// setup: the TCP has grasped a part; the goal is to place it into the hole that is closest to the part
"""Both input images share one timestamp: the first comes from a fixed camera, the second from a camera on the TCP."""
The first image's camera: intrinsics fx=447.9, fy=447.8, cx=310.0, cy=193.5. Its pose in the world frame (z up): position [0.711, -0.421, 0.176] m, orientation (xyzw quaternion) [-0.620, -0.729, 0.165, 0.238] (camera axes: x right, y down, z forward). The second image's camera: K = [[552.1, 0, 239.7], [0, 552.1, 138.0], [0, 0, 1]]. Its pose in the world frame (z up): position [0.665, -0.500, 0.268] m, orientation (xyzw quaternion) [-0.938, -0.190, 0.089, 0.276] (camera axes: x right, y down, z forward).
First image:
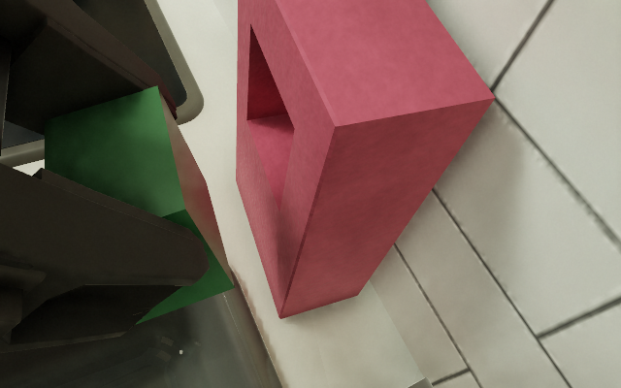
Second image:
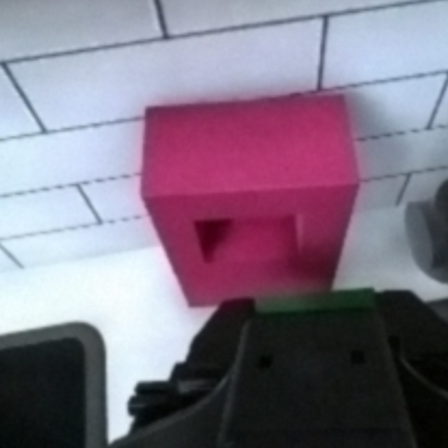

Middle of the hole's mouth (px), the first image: (266, 123)
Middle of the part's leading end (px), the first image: (198, 192)
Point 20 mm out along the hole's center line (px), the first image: (195, 135)
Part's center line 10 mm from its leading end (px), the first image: (158, 205)
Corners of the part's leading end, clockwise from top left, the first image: (157, 85), (206, 181), (235, 287), (185, 208)
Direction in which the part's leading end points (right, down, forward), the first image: [0.94, -0.33, 0.11]
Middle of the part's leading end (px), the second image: (314, 297)
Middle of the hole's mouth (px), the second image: (250, 240)
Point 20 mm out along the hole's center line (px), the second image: (253, 294)
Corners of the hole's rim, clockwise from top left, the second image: (193, 221), (303, 214), (299, 257), (205, 263)
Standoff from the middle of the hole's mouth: 23.5 mm
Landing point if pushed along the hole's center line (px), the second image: (307, 232)
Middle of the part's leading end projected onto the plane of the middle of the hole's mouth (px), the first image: (289, 172)
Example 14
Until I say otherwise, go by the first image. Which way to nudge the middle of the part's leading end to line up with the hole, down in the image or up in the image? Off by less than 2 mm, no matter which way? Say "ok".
Up
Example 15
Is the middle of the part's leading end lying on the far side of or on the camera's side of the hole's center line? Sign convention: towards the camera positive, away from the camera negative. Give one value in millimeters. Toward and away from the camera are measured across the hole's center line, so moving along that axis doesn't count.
15.5
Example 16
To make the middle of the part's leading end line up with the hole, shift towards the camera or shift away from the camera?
Away
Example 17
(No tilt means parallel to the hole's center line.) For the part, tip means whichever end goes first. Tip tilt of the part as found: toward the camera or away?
As found, the tip is tilted 10° toward the camera.
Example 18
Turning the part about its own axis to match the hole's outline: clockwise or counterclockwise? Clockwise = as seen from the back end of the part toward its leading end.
Clockwise
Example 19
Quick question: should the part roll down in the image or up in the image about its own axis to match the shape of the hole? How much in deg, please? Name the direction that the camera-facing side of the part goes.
6 degrees down
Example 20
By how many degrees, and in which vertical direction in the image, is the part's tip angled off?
8° up
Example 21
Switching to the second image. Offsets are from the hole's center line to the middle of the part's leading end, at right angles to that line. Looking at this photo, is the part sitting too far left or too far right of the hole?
It's sitting too far right.
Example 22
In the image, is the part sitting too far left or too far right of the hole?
Right
